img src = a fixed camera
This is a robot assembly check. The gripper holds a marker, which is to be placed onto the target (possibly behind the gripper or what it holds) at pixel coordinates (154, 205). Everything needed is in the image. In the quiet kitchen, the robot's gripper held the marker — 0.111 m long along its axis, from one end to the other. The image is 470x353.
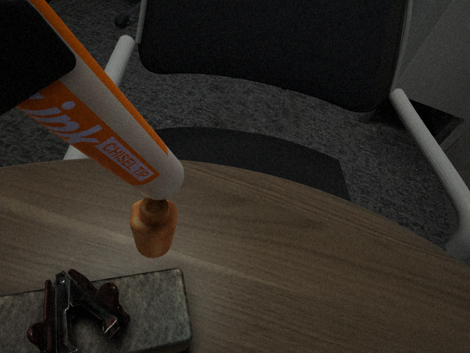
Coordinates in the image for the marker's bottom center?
[161, 177]
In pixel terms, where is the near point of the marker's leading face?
[163, 199]
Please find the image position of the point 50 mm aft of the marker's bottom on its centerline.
[72, 96]
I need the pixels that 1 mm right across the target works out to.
2.7
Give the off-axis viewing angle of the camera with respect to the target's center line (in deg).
34°
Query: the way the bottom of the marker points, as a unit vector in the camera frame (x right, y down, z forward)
[0.18, 0.36, 0.92]
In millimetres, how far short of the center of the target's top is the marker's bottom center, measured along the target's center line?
11.2 mm
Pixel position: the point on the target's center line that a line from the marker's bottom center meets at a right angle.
[154, 187]
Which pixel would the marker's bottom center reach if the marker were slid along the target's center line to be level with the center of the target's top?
[160, 195]
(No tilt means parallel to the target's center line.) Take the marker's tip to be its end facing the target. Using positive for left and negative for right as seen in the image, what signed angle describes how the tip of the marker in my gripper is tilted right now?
-24°
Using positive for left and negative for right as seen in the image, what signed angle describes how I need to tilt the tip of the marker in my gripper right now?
24°
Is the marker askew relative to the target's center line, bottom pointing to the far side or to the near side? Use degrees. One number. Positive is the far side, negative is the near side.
17
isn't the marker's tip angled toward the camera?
no
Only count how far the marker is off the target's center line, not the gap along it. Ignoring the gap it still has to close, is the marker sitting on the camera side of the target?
No
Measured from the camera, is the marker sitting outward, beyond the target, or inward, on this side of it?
Outward
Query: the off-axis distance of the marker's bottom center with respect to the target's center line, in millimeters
5.4 mm
